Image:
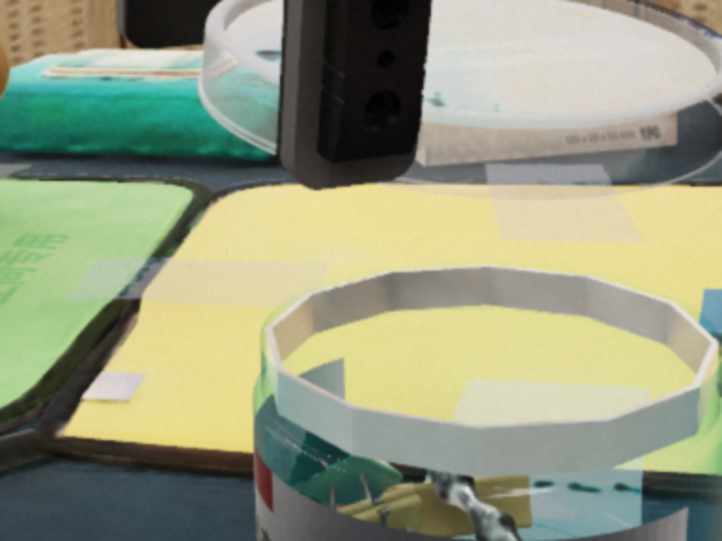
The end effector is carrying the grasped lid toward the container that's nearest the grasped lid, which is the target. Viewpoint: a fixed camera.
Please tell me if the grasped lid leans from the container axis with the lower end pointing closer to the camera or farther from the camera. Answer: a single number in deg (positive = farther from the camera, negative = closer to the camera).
6

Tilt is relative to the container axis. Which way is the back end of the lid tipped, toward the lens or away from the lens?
Toward the lens

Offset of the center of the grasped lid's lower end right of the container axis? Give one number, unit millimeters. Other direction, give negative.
-5.3

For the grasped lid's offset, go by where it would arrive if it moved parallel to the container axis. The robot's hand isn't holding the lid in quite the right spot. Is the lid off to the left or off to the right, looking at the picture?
It's off to the left.

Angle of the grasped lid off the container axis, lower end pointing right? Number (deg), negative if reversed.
-6

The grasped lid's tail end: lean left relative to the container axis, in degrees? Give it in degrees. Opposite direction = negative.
-6

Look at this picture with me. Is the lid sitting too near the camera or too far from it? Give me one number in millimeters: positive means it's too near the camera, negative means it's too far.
+13.2 mm

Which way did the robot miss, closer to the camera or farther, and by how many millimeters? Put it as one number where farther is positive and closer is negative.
-13.2 mm
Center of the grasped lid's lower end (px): [456, 97]
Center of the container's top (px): [481, 334]
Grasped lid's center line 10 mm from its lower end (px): [462, 49]
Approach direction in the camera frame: [0.06, 0.95, 0.29]
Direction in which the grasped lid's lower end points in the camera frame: [-0.02, 0.91, 0.41]
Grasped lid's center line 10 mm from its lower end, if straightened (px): [457, 47]
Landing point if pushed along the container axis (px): [456, 356]
